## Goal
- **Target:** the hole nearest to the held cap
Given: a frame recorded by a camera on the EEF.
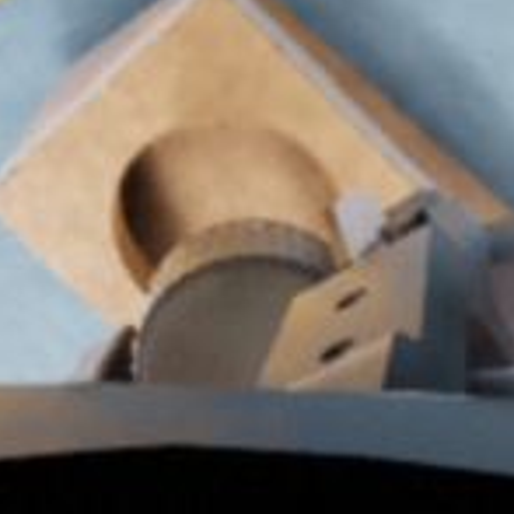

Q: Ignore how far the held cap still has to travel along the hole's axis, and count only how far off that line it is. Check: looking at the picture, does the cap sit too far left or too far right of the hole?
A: Too far right

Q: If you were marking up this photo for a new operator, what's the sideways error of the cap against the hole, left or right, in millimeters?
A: Right, 4 mm

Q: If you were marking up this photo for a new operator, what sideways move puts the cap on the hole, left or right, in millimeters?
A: Left, 4 mm

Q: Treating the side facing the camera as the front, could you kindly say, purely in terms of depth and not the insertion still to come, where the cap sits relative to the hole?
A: Behind it

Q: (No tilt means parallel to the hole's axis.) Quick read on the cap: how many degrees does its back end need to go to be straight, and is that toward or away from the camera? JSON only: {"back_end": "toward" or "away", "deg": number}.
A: {"back_end": "away", "deg": 8.8}

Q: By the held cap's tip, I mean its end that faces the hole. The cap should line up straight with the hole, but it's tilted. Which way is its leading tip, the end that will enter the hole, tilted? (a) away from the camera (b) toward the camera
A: a
